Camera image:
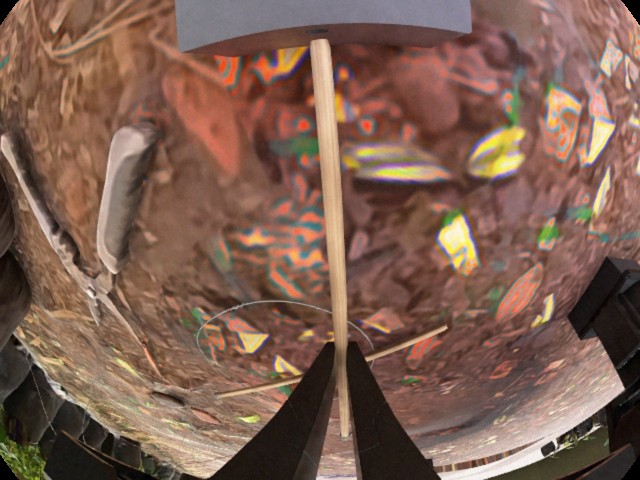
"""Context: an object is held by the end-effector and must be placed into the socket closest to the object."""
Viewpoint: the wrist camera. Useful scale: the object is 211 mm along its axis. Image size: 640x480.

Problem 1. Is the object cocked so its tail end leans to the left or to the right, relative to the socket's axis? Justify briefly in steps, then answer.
Leading end at [319, 41]
50 mm back along its center line: [334, 218]
If it were straight, that would be at [328, 210]
The difference has a component of 4.5 px to the right
At about 3.32 px/mm, that's 4.5 / 3.32 = 1.4 mm
Its tail end leans asin(1.4 / 50) = 2° that way, so its leading end points to the left
Answer: right
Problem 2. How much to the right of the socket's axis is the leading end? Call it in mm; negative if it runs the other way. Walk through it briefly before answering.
Leading end at [319, 41], socket at [316, 31]
Gap along the axis ≈ 3.1 mm
Pushed straight in, it lands at [318, 30]
Its miss has a component of 2.3 px to the right
Scale that way ≈ 3.87 px/mm
Offset = 2.3 / 3.87 = 0.6 mm
Answer: 0.6
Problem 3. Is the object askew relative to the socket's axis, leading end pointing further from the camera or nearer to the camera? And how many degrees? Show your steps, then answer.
Leading end at [319, 41]
50 mm back along its center line: [334, 218]
If it were straight, that would be at [328, 210]
The difference has a component of 9.4 px nearer to the camera
At about 1.55 px/mm, that's 9.4 / 1.55 = 6.1 mm
Its tail end leans asin(6.1 / 50) = 7° that way, so its leading end points further from the camera
Answer: further, 7°
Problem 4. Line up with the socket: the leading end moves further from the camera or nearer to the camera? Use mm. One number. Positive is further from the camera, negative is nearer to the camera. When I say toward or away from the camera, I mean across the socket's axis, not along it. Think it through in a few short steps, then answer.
Leading end at [319, 41], socket at [316, 31]
Gap along the axis ≈ 3.1 mm
Pushed straight in, it lands at [318, 30]
Its miss has a component of 1.1 px nearer to the camera
Scale that way ≈ 0.71 px/mm
Offset = 1.1 / 0.71 = 1.5 mm
Answer: 1.5
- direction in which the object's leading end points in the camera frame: [-0.08, -0.89, -0.44]
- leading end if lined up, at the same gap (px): [317, 42]
